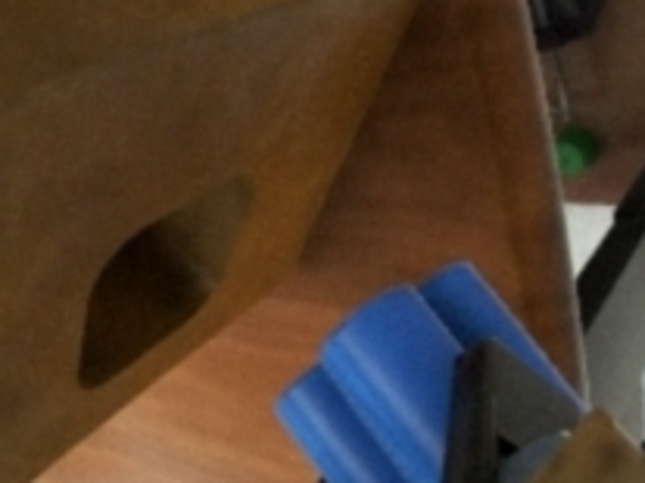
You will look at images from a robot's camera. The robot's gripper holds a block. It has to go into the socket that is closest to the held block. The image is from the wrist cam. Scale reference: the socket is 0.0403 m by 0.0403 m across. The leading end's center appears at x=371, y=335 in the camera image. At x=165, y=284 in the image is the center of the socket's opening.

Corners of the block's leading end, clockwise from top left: x=355, y=300, x=484, y=250, x=383, y=359, x=257, y=422
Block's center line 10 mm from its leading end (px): x=407, y=381
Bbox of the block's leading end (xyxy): [257, 250, 484, 422]
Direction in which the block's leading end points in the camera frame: [-0.59, -0.78, 0.22]
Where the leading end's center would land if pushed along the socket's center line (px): x=228, y=220
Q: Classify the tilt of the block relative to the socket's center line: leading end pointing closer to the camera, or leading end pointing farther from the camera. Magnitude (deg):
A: 5° farther
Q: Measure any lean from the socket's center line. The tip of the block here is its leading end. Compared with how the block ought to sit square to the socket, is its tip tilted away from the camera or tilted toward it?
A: Away from the camera
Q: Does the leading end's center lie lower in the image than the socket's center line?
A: No
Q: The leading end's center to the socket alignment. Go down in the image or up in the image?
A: Down
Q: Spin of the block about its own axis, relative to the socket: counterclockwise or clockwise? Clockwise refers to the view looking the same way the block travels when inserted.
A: Clockwise
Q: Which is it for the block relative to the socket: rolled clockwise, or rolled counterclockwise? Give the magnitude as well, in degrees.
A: 5° clockwise
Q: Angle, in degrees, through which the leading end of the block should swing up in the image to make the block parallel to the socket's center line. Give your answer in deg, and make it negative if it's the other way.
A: -13
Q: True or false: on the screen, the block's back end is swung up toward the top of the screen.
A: False
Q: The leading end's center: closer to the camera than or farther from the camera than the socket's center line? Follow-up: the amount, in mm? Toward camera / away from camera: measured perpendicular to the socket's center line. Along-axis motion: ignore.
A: 4 mm farther
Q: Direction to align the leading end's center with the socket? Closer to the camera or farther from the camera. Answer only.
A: Closer
